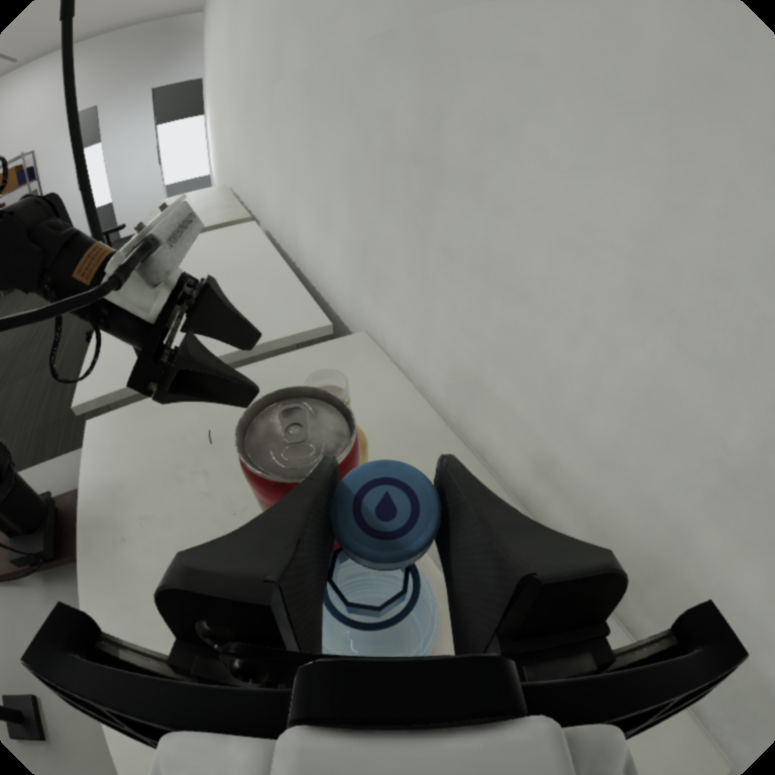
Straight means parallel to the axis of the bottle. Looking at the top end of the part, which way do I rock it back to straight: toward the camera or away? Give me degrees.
Away from the camera, 11°

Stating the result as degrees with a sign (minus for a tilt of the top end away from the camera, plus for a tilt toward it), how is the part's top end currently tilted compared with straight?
+11°

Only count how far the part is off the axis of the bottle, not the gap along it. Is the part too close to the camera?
No.

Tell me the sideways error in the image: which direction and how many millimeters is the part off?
Right, 4.6 mm
